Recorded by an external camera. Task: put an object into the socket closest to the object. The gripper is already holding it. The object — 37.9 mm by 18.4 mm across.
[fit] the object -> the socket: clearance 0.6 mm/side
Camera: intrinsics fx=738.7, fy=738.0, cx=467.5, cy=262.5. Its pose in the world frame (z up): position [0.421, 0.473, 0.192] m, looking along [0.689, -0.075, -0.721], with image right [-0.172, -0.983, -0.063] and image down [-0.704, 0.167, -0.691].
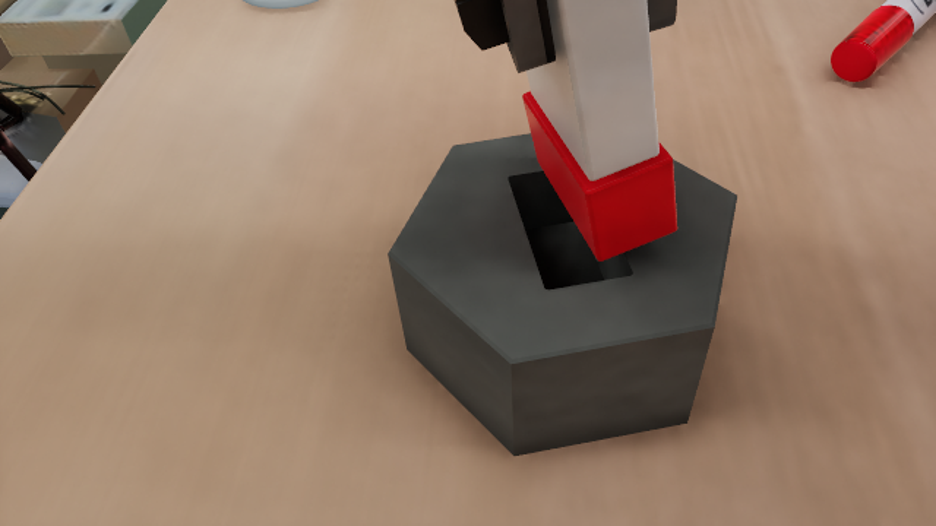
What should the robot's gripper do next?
Swing the object's tail end 10° to the right and 3° further from the camera, pivoting on its bottom. Roll it 7° clockwise, as seen from its tail end. Move the object 8.0 mm to the left and 3.8 mm nearer to the camera. Then push it straight in.

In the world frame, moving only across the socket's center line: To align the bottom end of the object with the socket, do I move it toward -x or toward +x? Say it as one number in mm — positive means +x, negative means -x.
-1.1

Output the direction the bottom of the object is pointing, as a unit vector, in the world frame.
[0.00, -0.19, -0.98]

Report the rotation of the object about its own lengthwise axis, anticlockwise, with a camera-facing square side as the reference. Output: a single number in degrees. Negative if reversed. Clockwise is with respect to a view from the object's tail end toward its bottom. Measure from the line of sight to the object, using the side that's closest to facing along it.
17

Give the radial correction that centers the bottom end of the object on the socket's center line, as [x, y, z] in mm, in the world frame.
[-1.1, 8.8, 0.0]

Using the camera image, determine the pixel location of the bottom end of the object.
(602, 194)

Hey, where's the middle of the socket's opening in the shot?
(565, 222)

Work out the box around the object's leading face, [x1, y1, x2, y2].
[537, 134, 679, 264]

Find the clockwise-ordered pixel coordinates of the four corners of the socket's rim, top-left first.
(507, 176), (583, 164), (634, 275), (545, 290)

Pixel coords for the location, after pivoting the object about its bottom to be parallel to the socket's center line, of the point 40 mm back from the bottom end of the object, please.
(617, 35)

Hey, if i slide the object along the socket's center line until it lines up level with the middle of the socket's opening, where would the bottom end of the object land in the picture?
(601, 213)
